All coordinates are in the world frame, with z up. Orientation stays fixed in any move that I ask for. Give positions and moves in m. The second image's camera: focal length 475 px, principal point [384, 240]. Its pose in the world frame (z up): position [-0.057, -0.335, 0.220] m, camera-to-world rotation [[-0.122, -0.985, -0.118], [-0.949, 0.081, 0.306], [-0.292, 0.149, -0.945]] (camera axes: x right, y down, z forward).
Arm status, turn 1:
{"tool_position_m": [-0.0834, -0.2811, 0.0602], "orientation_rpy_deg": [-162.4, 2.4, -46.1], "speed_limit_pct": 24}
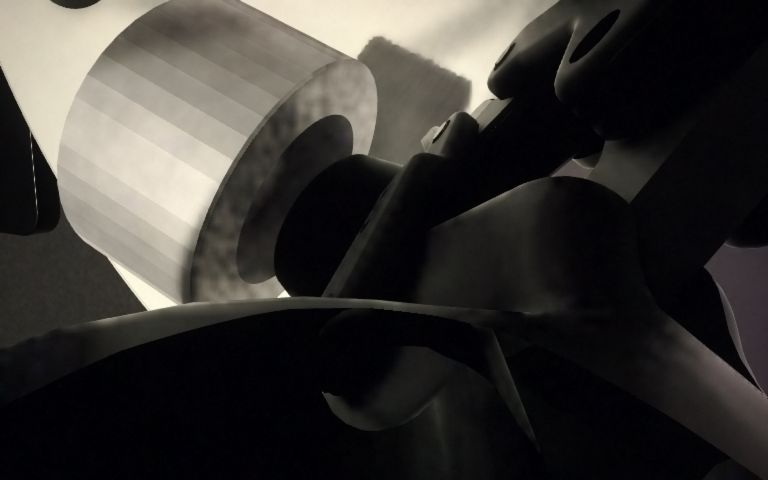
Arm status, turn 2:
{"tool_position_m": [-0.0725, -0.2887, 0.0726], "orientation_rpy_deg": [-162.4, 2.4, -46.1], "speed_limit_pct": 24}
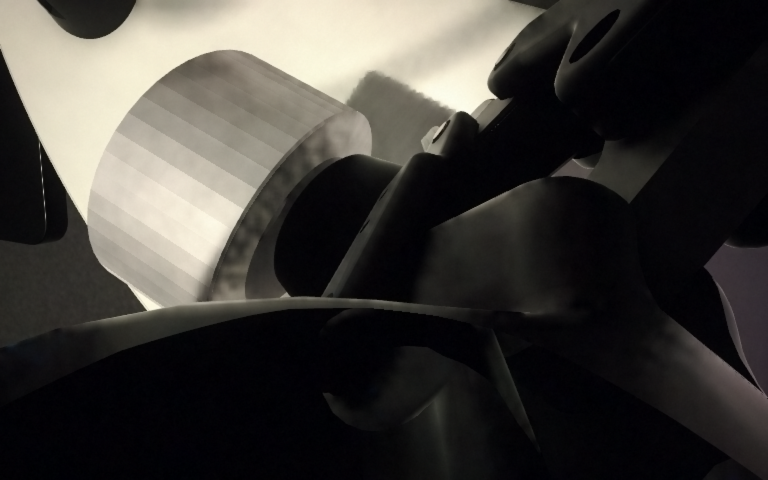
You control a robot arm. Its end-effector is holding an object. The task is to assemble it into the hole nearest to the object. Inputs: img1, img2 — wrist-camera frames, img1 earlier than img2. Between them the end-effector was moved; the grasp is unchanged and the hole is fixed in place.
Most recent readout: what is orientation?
[-162.4, 2.4, -46.1]
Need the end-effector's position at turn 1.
[-0.0834, -0.2811, 0.0602]
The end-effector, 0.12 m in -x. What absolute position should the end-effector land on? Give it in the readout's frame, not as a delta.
[-0.1925, -0.2887, 0.0726]
